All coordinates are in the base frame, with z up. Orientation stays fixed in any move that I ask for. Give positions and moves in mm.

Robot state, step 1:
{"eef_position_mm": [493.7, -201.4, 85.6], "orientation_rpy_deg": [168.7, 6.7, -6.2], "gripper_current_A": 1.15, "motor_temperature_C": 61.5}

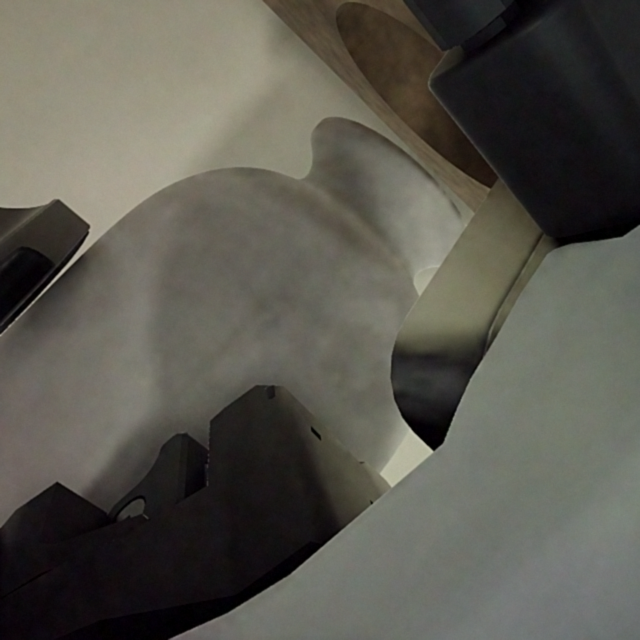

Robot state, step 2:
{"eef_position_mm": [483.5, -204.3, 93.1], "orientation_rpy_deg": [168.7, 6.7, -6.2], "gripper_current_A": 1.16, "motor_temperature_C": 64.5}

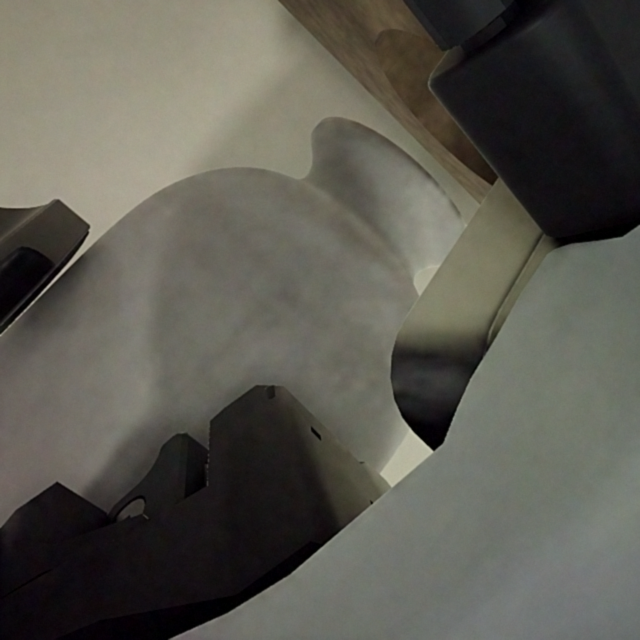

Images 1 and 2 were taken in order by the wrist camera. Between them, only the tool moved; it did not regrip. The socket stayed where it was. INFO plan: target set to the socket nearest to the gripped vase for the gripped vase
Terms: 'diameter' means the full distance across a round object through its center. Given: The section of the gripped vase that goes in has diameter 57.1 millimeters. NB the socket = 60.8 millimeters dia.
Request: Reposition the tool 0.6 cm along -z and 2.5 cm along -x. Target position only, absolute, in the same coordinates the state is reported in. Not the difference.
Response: [458.5, -204.3, 87.1]

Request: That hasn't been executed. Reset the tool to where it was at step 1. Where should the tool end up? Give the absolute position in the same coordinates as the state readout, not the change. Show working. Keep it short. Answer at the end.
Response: Now at [483.5, -204.3, 93.1]
Move by [10.2, 2.9, -7.5]
x: 483.5 + 10.2 = 493.7
y: -204.3 + 2.9 = -201.4
z: 93.1 - 7.5 = 85.6
=> [493.7, -201.4, 85.6]

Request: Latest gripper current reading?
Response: 1.16 A
